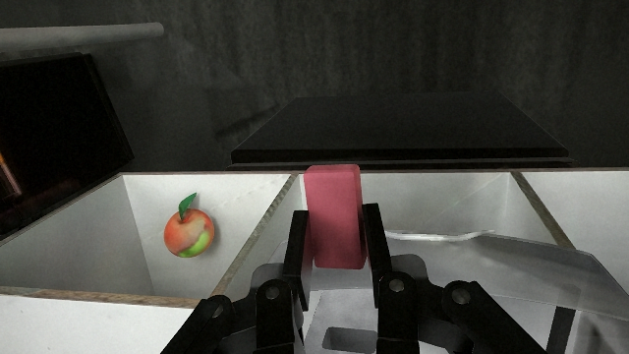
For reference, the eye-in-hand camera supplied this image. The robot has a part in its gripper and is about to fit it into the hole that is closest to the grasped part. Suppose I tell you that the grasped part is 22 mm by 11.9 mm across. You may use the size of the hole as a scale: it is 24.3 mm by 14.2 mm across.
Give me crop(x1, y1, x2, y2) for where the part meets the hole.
crop(240, 104, 490, 354)
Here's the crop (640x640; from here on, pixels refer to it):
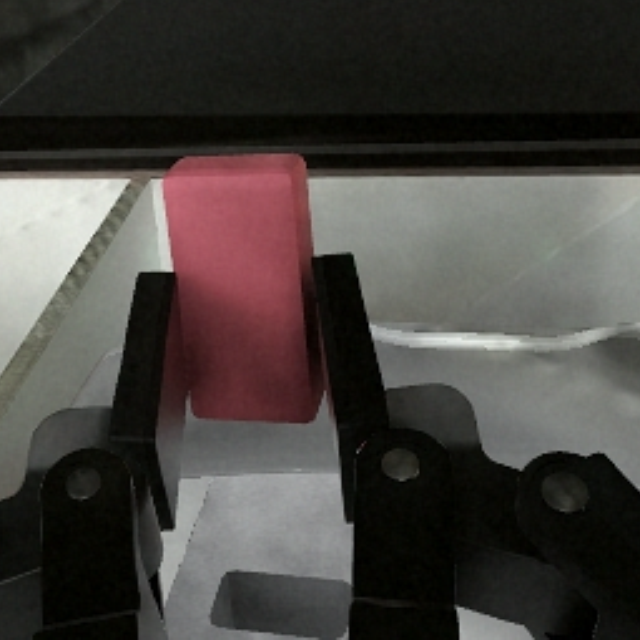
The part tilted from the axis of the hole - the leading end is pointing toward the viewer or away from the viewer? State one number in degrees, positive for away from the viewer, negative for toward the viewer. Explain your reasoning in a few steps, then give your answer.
If it were straight, the part would be seen about 57° from end-on
It's seen about 61° from end-on
Its back end leans 61 - 57 = 4° away from the viewer, so its leading end points toward the viewer
=> -4
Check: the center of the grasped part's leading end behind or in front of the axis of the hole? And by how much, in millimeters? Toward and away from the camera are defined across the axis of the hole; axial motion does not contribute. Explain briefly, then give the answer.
Leading end at (259, 408), hole at (281, 603)
Gap along the axis ≈ 36.5 mm
Pushed straight in, it lands at (276, 577)
Its miss has a component of 26.6 px away from the viewer
Scale that way ≈ 4.02 px/mm
Offset = 26.6 / 4.02 = 6.6 mm
=> behind, 6.6 mm
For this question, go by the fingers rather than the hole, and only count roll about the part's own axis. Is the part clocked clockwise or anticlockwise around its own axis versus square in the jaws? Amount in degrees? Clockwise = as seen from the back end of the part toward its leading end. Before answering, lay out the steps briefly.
Across its leading end, its midline runs from (199, 405) to (321, 410)
Square in the fingers, that would run from (197, 412) to (322, 404)
So it's rolled about 12° clockwise
=> clockwise, 12°
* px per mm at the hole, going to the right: 5.6
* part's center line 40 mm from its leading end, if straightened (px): (236, 191)
